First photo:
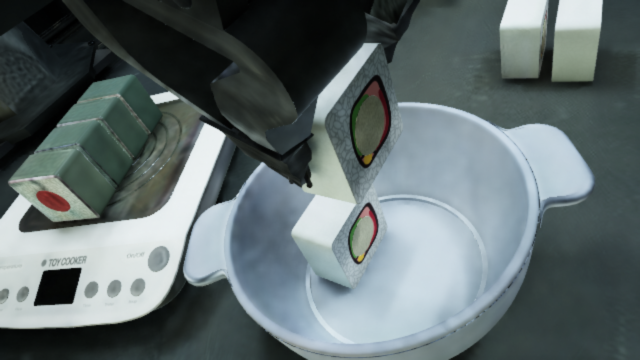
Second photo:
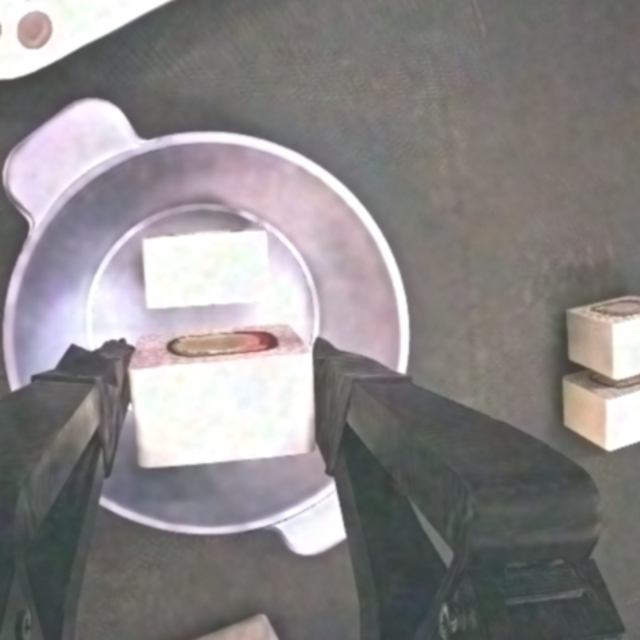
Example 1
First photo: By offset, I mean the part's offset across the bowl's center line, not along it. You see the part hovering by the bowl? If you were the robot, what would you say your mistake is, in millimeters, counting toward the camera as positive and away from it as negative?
+1.4 mm
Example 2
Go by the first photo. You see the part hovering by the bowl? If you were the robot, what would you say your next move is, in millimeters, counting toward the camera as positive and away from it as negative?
-1.4 mm
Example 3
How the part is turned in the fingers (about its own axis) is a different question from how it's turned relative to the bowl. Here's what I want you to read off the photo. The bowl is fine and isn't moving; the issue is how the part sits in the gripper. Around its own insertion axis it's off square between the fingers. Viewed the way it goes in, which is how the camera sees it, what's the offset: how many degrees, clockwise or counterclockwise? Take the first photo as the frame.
6 degrees counterclockwise
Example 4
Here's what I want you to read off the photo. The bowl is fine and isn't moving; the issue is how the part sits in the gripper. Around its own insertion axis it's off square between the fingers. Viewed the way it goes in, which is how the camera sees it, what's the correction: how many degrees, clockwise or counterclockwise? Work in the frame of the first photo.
6 degrees clockwise
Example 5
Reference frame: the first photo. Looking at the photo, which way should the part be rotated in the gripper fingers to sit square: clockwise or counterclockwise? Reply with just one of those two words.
clockwise
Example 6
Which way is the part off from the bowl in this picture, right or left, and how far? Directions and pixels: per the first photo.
Right, 1.7 mm
